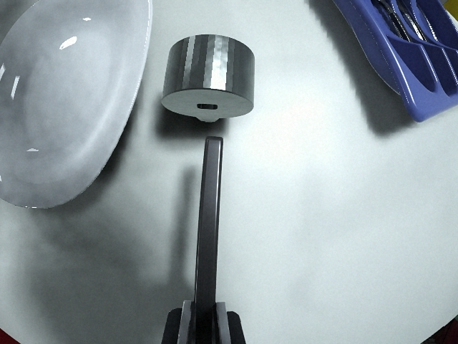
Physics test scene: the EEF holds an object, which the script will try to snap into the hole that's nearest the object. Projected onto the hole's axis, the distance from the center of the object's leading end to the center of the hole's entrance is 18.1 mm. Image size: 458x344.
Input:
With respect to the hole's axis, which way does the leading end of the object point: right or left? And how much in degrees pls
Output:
1° right

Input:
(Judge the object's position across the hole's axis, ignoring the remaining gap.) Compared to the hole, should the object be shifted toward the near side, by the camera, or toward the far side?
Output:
Toward the far side, 8 mm.

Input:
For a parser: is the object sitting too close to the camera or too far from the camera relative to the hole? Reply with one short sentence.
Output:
It is too close to the camera.

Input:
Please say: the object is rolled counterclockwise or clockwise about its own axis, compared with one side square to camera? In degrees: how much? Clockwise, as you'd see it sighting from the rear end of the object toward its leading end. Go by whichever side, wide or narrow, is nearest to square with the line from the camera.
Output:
1° counterclockwise

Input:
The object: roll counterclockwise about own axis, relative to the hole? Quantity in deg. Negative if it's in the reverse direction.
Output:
1

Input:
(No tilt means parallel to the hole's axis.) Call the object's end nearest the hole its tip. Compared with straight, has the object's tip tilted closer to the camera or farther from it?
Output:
Farther from the camera.

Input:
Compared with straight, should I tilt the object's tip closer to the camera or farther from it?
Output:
Closer to the camera.

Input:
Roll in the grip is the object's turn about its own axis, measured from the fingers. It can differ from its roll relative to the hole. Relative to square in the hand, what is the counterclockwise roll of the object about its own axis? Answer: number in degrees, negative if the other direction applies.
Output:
3
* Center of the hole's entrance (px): (207, 106)
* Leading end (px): (214, 136)
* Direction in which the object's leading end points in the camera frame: [0.06, -0.99, 0.11]
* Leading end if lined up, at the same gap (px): (205, 138)
